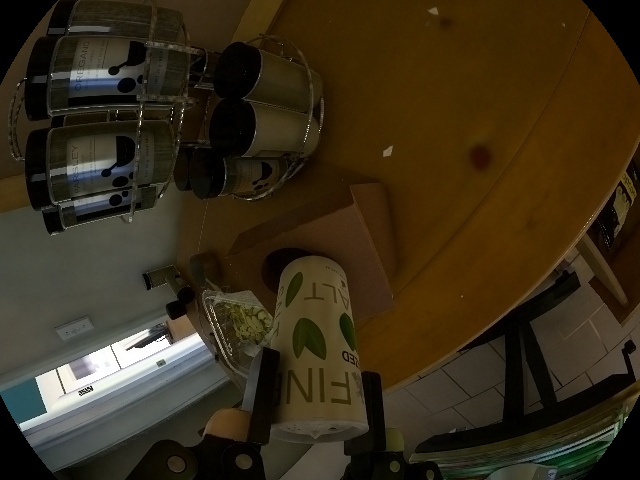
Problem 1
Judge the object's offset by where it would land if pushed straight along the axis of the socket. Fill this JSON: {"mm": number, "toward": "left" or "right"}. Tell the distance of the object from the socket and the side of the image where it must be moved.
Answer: {"mm": 12.8, "toward": "left"}

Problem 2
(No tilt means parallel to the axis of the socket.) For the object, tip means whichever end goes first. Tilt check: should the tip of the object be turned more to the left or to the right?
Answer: right
